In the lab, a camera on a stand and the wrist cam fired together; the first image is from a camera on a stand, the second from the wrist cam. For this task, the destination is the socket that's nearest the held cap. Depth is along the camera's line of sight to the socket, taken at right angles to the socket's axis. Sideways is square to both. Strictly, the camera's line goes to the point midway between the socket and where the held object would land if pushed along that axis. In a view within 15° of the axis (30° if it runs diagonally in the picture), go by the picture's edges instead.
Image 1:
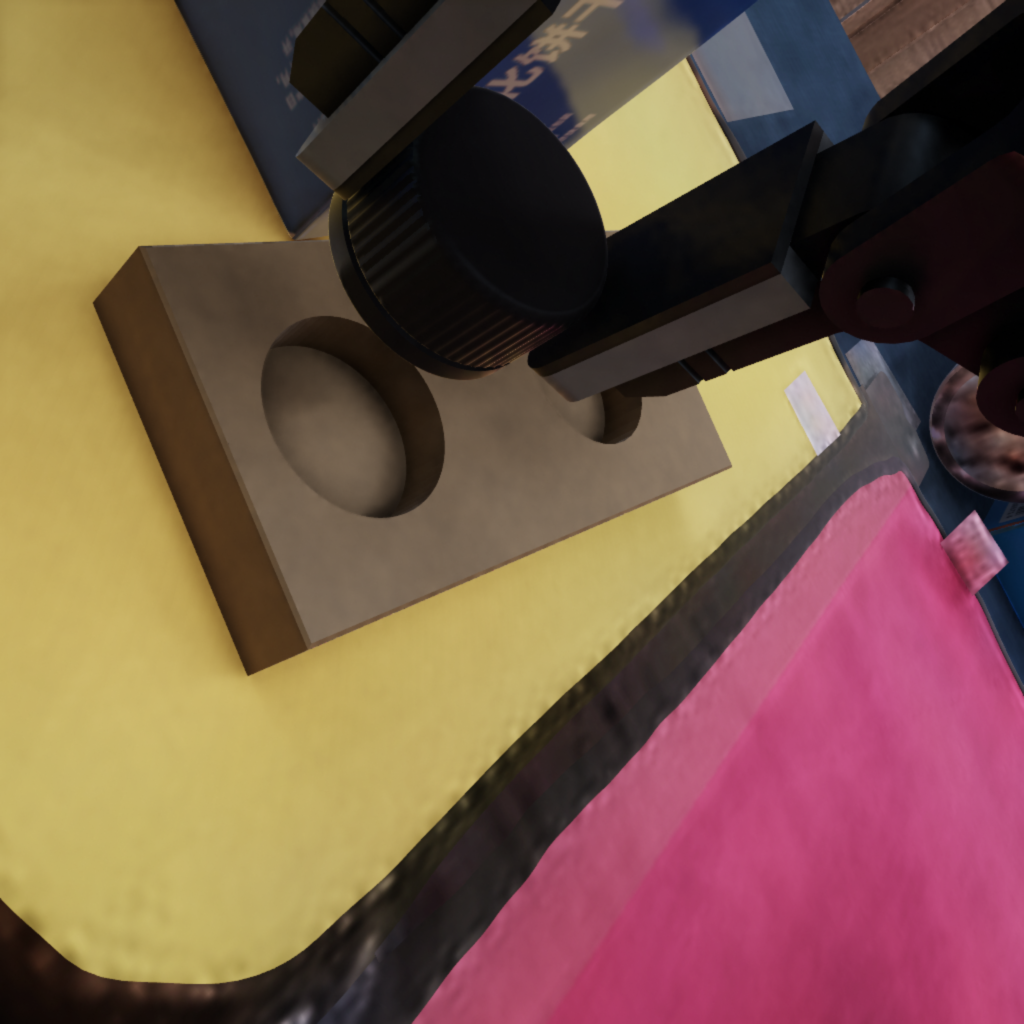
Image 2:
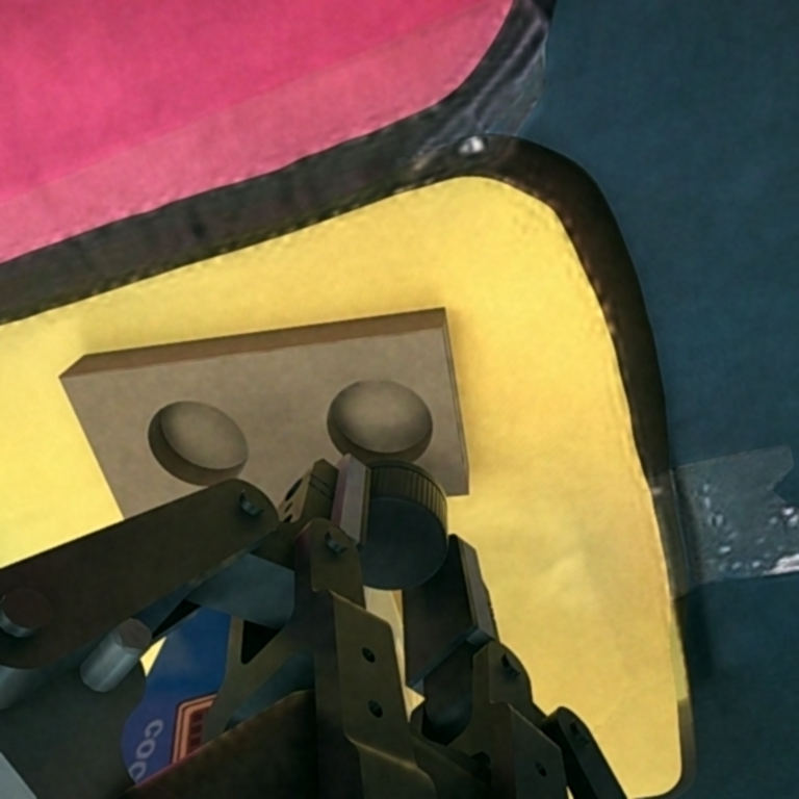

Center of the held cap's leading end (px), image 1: [431, 269]
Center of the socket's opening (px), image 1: [359, 414]
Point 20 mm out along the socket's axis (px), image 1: [443, 356]
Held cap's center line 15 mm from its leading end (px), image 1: [509, 209]
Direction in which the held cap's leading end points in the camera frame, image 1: [-0.65, 0.28, 0.70]
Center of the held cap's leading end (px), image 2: [391, 506]
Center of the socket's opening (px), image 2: [379, 426]
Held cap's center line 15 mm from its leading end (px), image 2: [388, 541]
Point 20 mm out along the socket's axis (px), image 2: [371, 463]
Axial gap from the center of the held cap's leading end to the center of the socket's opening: 2.87 cm
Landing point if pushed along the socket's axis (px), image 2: [401, 448]
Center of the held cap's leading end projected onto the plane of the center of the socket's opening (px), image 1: [309, 366]

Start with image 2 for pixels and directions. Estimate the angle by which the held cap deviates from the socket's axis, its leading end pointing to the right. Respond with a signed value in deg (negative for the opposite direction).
-1.8

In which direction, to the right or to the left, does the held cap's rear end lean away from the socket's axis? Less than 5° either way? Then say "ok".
ok

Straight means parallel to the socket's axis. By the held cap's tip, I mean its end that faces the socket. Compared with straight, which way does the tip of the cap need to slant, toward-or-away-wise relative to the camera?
Toward the camera

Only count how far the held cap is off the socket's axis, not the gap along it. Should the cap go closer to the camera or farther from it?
Closer

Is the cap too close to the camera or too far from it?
Too far
